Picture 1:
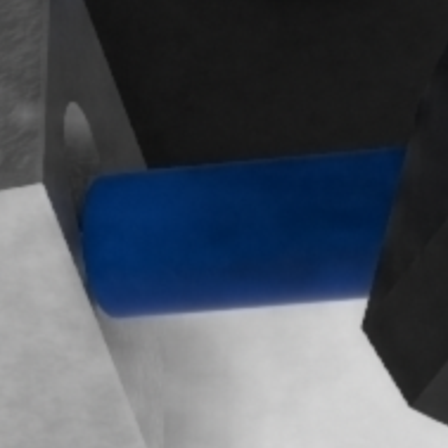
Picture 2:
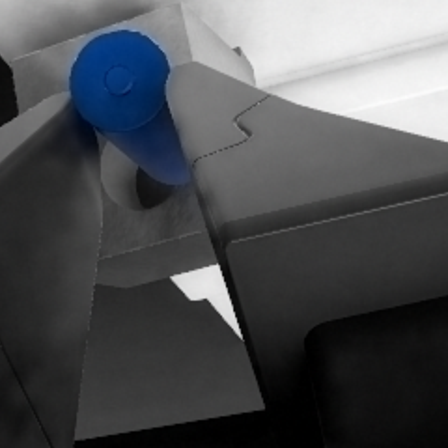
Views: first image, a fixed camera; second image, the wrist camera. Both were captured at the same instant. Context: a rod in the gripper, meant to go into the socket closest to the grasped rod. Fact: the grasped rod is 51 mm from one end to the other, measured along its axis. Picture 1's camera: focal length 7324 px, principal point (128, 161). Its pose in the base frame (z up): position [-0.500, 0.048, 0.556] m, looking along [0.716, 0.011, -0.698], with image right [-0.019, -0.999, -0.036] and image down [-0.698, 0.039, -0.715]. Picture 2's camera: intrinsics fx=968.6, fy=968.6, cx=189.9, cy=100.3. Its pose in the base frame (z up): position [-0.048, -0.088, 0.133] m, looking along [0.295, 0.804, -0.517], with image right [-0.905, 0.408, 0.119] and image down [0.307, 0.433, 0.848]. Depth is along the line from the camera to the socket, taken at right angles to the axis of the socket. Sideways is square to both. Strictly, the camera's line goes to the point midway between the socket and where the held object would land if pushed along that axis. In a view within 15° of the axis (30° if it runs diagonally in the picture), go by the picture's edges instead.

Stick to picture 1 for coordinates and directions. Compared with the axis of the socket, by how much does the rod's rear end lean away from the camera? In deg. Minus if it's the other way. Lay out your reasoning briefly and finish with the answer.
If it were straight, the rod would be seen about 78° from end-on
It's seen about 68° from end-on
Its rear end leans 78 - 68 = 10° toward the camera, so its leading end points away from the camera
Answer: -10

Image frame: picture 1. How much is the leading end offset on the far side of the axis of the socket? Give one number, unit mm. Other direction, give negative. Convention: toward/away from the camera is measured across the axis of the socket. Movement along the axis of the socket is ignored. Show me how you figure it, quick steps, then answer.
Picture 1: leading end at (104, 247), socket at (87, 187)
Picture 2: leading end at (175, 146), socket at (141, 164)
Let g be the gap along the axis, d the offset away from picture 1's camera, and s the offset downward in picture 1
s ≈ 6.1 mm
In picture 1 it looks 0.5 mm out along the axis: 0.98 g + 0.2 d = 0.5
In picture 2 it looks -4.4 mm out along the axis: 0.42 g + 0.9 d - 0.08 s = -4.4
Solving: g = 1.5 mm, d = -5.1 mm
Answer: -5.1

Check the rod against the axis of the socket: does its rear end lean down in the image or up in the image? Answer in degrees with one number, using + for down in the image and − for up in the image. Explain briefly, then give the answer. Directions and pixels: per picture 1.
Leading end at (104, 247)
20 mm back along its center line: (293, 231)
If it were straight, that would be at (301, 211)
The difference has a component of 17.5 px down in the image
At about 10.26 px/mm, that's 17.5 / 10.26 = 1.7 mm
Its rear end leans asin(1.7 / 20) = 5° that way, so its leading end points up in the image
Answer: +5

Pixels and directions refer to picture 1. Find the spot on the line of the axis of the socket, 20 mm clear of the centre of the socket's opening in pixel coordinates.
(283, 152)

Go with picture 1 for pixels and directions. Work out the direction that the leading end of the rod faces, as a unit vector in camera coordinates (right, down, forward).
[-0.92, 0.08, 0.38]

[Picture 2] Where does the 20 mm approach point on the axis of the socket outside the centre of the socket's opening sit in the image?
(95, 143)

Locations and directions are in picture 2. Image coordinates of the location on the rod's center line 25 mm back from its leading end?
(151, 118)

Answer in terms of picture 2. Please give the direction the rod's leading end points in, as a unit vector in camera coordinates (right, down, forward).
[0.14, 0.23, 0.96]

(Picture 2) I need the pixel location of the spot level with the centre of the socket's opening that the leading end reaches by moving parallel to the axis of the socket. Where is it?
(178, 148)

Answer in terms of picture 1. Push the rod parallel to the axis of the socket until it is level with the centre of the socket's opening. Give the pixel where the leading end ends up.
(88, 250)

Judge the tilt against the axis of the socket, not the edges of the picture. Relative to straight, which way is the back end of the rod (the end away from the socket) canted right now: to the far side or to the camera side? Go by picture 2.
Camera side

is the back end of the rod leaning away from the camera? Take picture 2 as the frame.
no

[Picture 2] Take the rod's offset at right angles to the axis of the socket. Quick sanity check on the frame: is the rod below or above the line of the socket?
Above
